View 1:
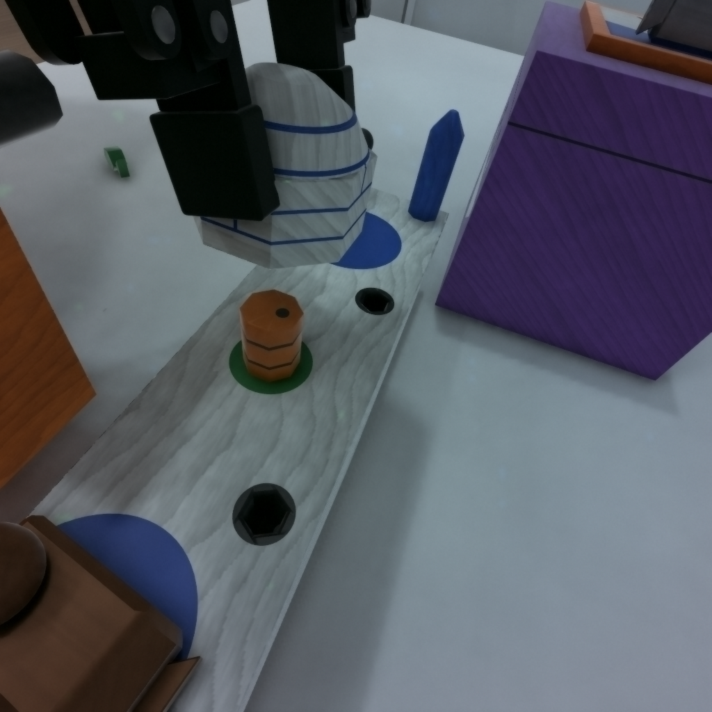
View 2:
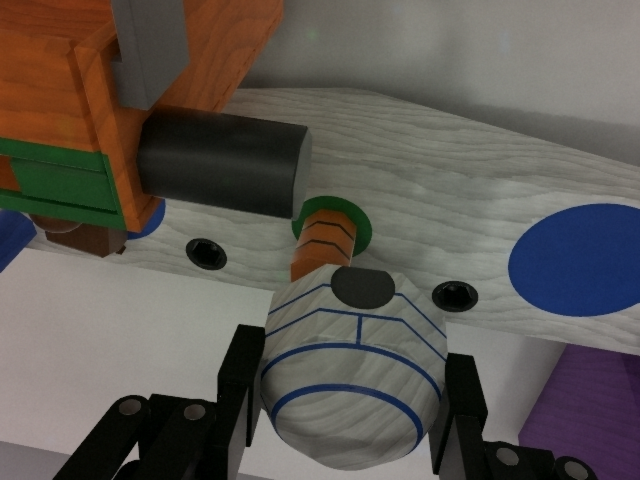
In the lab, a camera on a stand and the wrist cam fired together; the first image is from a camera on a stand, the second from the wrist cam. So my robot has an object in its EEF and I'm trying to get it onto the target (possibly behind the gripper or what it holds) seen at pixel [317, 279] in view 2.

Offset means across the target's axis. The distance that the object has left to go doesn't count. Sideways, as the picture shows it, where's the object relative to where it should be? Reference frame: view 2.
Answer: Too far right

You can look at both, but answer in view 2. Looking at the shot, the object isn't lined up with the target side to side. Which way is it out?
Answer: Right

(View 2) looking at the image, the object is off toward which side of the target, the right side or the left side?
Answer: the right side

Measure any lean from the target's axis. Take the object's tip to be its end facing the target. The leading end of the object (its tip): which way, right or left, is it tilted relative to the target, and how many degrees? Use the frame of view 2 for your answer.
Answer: Left, 3.8°

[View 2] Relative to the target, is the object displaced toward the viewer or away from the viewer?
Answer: Toward the viewer

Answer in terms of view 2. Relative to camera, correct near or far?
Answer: Far

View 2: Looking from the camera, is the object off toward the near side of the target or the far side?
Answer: Near side
